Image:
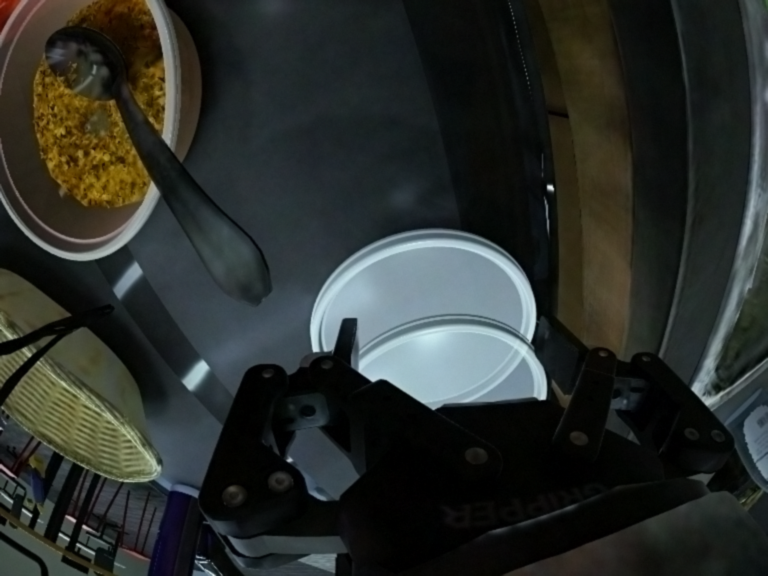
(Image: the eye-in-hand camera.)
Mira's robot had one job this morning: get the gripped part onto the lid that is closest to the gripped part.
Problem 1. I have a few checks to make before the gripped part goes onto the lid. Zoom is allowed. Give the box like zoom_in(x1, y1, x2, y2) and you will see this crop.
zoom_in(150, 136, 590, 576)
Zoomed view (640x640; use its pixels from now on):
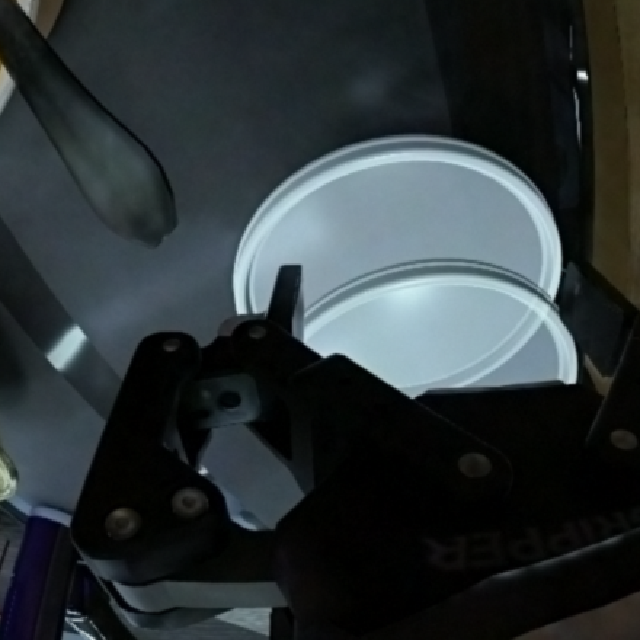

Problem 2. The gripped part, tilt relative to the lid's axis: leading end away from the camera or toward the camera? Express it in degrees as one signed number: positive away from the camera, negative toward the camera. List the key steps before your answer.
Leading end at (424, 398)
10 mm back along its center line: (428, 416)
If it were straight, that would be at (429, 419)
The difference has a component of 2.4 px toward the camera
At about 1.44 px/mm, that's 2.4 / 1.44 = 1.7 mm
Its back end leans asin(1.7 / 10) = 10° that way, so its leading end points away from the camera
Final answer: +10

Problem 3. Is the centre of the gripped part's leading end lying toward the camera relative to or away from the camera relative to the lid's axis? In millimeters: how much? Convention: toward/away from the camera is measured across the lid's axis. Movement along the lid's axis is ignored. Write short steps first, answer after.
Leading end at (424, 398), lid at (405, 304)
Gap along the axis ≈ 15.2 mm
Pushed straight on, it lands at (418, 368)
Its miss has a component of 64.6 px away from the camera
Scale that way ≈ 1.78 px/mm
Offset = 64.6 / 1.78 = 36.3 mm
Final answer: away, 36.3 mm
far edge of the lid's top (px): (425, 400)
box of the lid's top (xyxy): [234, 149, 563, 404]
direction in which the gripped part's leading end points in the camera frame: [-0.02, -0.40, 0.92]
